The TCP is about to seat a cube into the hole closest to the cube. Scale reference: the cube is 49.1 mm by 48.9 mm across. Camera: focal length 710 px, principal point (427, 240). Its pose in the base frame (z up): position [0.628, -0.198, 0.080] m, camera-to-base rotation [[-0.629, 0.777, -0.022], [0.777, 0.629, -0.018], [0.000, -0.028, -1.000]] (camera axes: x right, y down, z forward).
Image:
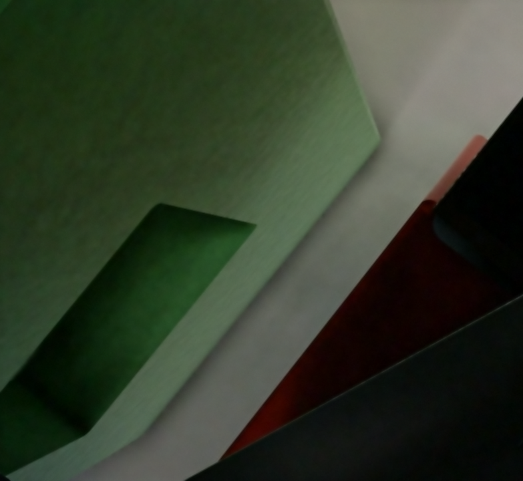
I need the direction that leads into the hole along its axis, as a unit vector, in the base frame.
[0.00, -1.00, 0.00]
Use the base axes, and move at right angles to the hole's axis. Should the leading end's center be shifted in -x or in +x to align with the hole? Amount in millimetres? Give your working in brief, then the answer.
Move down in the image ≈ 30.6 mm, along [0.98, 0.00, 0.22]
Move away from the camera ≈ 4.6 mm, along [0.22, 0.00, -0.98]
x: 30.6 × 0.98 + 4.6 × 0.22 = 31.0 mm
So: 31.0 mm +x
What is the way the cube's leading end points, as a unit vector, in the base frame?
[0.02, -1.00, 0.06]
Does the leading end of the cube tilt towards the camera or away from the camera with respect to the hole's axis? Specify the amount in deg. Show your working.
If it were straight, the cube would be seen about 87° from end-on
It's seen about 90° from end-on
Its rear end leans 90 - 87 = 3° away from the camera, so its leading end points towards the camera
So: 3° towards
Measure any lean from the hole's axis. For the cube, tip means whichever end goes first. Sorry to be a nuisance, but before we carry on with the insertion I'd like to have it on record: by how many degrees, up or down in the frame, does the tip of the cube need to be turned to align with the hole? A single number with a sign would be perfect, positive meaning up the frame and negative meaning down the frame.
+2°
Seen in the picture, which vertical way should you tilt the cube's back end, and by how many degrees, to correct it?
Down, 2°
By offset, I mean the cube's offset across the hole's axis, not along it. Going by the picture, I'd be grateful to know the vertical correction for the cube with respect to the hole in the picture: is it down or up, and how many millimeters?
Down, 30.6 mm
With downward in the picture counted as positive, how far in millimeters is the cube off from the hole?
-30.6 mm
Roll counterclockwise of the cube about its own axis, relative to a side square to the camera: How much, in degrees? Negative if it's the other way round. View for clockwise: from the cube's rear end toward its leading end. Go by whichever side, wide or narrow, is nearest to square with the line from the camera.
26
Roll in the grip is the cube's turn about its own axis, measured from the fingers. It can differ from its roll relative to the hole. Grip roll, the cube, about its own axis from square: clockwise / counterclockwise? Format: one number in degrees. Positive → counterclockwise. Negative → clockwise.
6
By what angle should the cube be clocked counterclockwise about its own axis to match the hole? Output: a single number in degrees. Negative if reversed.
-22
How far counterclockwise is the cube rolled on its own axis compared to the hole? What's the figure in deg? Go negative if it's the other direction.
22
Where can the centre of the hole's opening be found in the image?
(113, 344)
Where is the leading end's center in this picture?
(361, 278)
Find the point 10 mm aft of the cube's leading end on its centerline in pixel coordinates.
(412, 318)
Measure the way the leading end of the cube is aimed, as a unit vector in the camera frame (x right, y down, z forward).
[-0.79, -0.62, -0.04]
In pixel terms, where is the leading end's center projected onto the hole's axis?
(229, 439)
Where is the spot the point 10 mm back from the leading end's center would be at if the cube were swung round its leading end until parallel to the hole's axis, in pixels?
(411, 319)
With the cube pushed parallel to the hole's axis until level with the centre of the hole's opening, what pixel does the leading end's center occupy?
(247, 187)
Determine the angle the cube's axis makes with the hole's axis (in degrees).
3
